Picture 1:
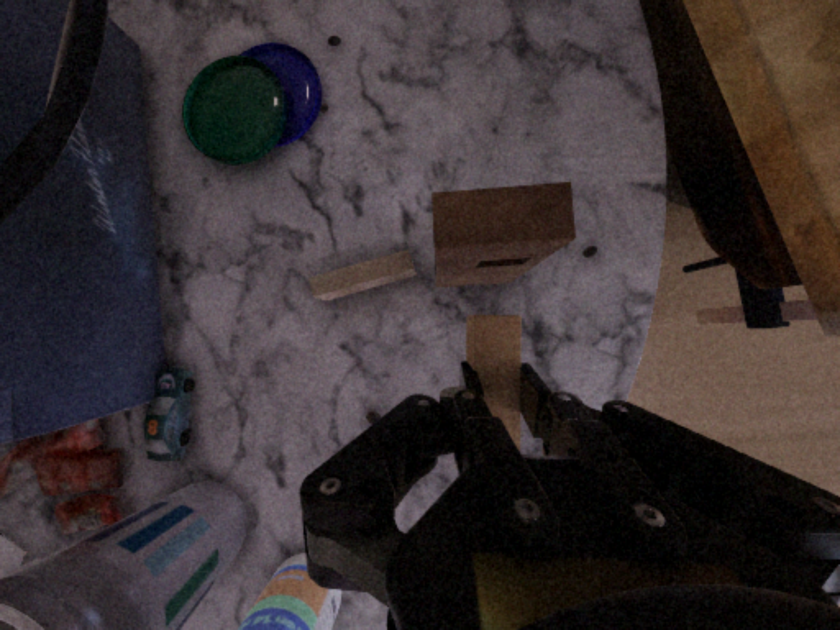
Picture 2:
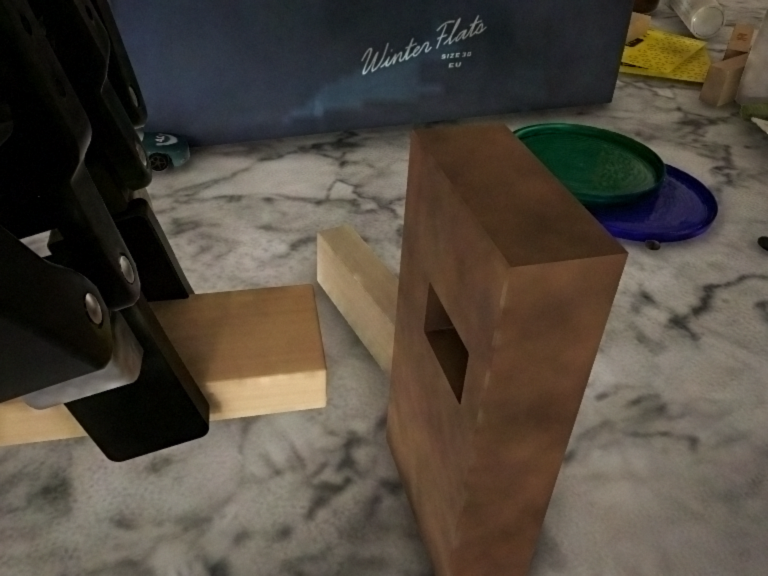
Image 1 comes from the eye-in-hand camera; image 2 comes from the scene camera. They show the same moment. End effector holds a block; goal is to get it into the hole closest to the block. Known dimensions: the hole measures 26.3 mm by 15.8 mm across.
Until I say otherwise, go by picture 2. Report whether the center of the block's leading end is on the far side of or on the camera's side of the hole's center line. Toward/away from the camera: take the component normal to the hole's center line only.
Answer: Far side

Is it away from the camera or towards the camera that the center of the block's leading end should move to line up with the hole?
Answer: Towards

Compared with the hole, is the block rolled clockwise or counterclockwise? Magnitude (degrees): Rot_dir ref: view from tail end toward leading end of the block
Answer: 11.0° clockwise

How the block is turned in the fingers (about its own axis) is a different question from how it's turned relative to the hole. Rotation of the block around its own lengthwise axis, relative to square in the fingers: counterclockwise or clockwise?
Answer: Clockwise

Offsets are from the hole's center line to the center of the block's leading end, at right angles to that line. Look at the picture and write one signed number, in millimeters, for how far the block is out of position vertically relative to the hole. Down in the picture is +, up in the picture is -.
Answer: -3.5 mm

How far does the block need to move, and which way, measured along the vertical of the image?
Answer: 3.5 mm toward the bottom

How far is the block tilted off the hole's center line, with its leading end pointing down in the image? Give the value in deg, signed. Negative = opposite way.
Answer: 2.1

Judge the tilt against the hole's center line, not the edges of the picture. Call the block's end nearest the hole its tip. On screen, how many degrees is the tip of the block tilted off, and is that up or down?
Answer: 2.1°, down

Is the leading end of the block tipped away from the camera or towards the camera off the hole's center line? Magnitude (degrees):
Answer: 3.7° towards
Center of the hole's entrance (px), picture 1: (502, 263)
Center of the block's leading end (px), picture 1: (493, 315)
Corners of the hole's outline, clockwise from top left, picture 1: (479, 261), (531, 257), (522, 264), (475, 267)
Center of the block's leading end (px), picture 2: (319, 344)
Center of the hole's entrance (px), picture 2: (444, 341)
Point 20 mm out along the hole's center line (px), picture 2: (360, 353)
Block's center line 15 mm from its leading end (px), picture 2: (253, 351)
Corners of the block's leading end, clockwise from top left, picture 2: (313, 282), (327, 370), (326, 408), (313, 322)
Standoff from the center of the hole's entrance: 28.0 mm
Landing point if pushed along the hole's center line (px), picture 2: (434, 327)
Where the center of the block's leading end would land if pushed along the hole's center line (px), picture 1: (489, 264)
